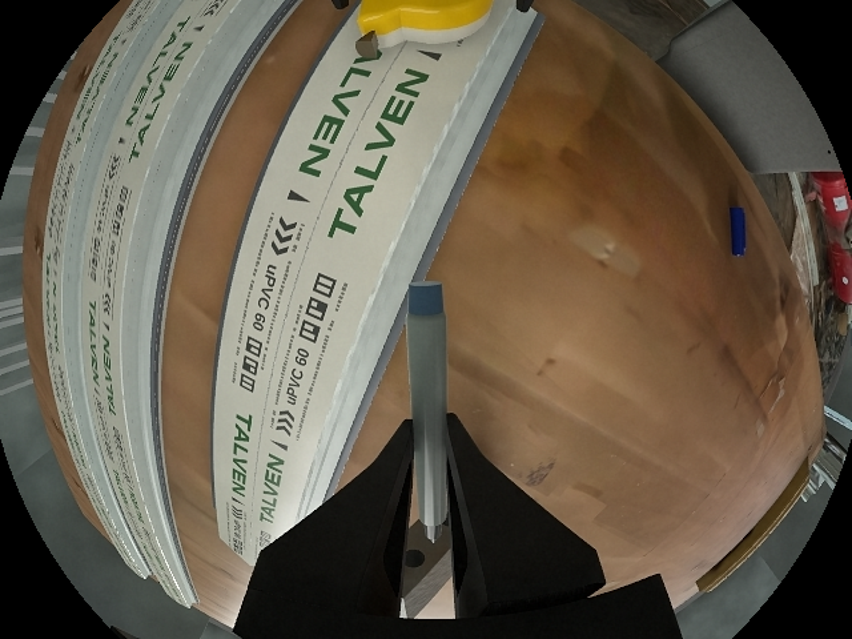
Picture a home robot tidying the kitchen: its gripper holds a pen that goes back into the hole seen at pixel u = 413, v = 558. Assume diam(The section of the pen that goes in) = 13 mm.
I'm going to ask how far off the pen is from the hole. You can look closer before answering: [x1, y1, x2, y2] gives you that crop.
[350, 470, 510, 630]
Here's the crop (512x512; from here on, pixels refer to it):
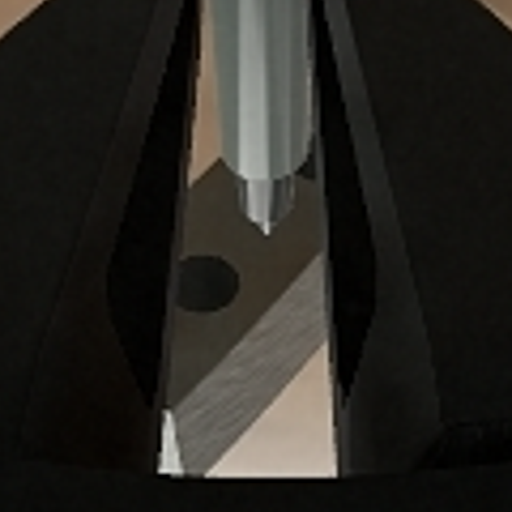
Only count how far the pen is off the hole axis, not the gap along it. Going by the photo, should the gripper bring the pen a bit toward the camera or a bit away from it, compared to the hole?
A bit away from the camera, 11 mm.
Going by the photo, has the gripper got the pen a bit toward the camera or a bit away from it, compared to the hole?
A bit toward the camera, 11 mm.
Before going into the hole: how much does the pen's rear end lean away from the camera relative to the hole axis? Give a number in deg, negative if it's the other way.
0
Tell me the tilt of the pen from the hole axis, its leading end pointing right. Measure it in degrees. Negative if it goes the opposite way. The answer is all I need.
1
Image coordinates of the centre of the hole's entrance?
(202, 283)
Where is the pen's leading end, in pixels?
(266, 230)
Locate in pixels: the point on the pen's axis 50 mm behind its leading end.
(260, 32)
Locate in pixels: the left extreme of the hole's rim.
(164, 283)
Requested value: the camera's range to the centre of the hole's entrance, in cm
21.2 cm
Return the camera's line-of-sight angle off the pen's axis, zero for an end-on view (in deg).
33°
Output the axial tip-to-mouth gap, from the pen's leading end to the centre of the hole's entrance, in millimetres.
37 mm
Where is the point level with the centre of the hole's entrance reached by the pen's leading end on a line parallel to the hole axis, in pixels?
(266, 324)
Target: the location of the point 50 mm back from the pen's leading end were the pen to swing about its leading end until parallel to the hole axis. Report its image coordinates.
(268, 32)
